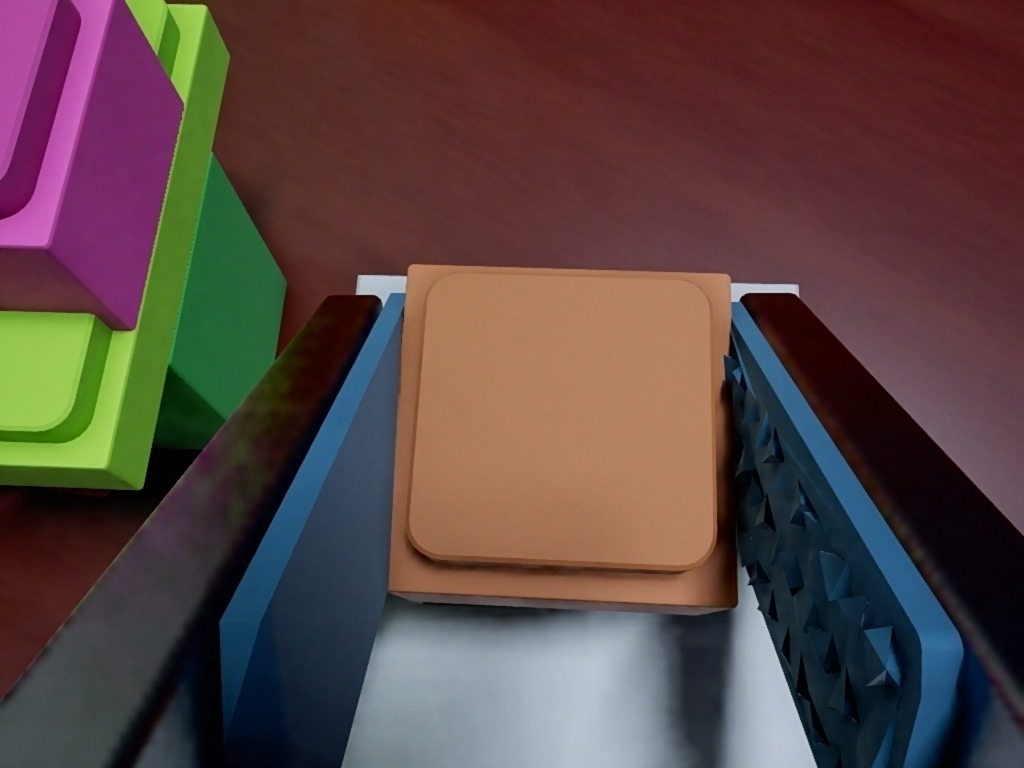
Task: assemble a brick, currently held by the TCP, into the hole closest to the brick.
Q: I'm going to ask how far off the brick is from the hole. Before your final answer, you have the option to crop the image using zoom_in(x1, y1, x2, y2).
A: zoom_in(230, 258, 740, 768)
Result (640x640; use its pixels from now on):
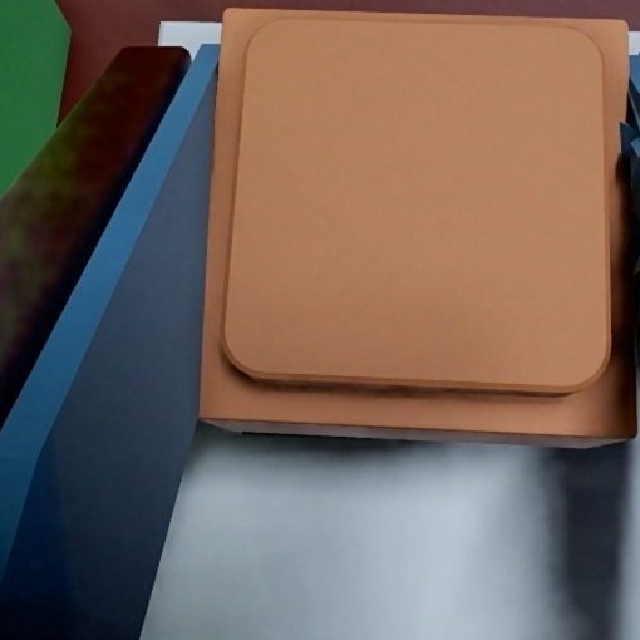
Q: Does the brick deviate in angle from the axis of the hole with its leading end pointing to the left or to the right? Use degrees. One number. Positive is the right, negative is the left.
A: 0
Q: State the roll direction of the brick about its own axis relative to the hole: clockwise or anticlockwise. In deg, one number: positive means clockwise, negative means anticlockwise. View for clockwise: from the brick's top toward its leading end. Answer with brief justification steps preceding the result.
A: Across its leading end, its midline runs from x=240, y=252 to x=589, y=267
Matched to the hole, that would run from x=239, y=254 to x=589, y=264
So it's rolled about 1° clockwise
Answer: 1
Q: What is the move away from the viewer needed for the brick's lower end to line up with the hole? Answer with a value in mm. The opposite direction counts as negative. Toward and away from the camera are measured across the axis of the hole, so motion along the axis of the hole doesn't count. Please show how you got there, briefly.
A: Leading end at x=413, y=259, hole at x=415, y=256
Gap along the axis ≈ 6.6 mm
Pushed straight in, it lands at x=411, y=278
Its miss has a component of 22.6 px toward the viewer
Scale that way ≈ 10.0 px/mm
Offset = 22.6 / 10.0 = 2.3 mm
Answer: 2.3
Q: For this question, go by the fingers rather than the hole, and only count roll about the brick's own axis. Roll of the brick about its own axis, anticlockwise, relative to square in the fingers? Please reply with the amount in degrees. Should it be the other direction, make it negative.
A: -2
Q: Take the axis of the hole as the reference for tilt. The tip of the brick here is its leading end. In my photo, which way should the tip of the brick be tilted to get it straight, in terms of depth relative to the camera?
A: Toward the camera
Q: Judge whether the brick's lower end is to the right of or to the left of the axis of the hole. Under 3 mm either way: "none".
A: none
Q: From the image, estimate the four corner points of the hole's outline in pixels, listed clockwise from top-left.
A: x=249, y=88, x=589, y=97, x=604, y=447, x=222, y=433
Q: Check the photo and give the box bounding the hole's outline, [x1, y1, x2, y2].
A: [222, 88, 604, 447]
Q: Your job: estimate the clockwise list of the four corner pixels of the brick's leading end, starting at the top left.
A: x=253, y=89, x=587, y=101, x=591, y=448, x=225, y=430
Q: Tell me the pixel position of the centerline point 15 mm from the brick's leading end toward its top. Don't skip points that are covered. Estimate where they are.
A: x=416, y=221
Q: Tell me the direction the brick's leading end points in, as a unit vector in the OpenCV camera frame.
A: [0.04, 0.29, 0.96]
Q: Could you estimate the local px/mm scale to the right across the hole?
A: 10.3
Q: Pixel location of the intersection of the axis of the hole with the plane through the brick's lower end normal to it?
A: x=417, y=236
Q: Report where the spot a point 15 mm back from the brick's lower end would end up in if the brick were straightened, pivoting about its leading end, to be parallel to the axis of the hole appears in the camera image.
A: x=418, y=206
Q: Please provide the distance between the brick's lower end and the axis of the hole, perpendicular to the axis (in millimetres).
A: 2.3
